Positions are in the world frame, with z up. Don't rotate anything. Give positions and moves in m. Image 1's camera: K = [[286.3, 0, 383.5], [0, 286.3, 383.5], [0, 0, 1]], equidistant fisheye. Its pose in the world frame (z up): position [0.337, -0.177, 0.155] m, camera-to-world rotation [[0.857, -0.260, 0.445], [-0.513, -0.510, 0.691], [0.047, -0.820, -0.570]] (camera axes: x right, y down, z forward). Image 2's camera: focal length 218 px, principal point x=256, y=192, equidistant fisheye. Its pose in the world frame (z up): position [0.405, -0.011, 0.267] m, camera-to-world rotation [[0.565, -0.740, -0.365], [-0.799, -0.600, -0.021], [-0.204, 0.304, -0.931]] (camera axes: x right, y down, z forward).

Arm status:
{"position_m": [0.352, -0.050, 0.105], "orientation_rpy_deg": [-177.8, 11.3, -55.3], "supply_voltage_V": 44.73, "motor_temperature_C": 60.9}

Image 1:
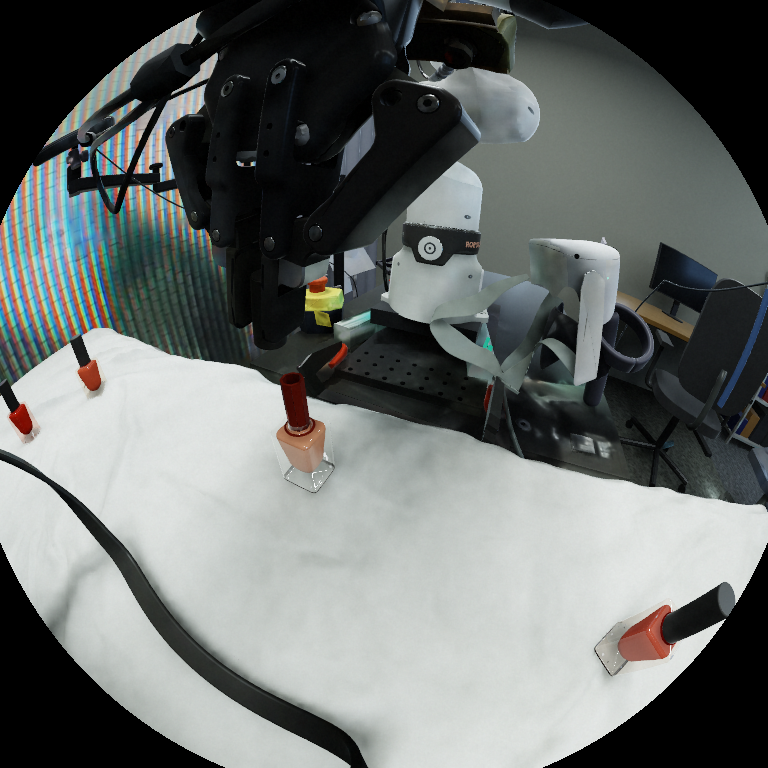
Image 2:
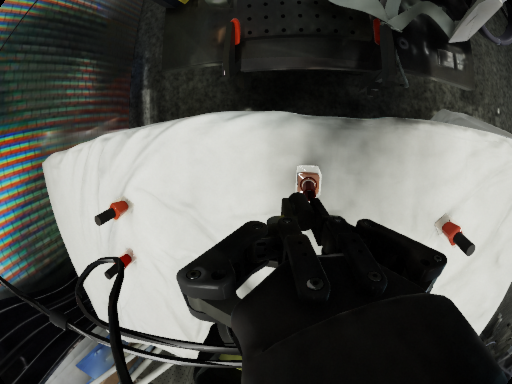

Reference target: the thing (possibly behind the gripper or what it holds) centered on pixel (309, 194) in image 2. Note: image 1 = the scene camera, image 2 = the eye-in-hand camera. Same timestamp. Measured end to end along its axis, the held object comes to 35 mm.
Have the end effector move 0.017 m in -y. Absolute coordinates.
[0.352, -0.067, 0.105]
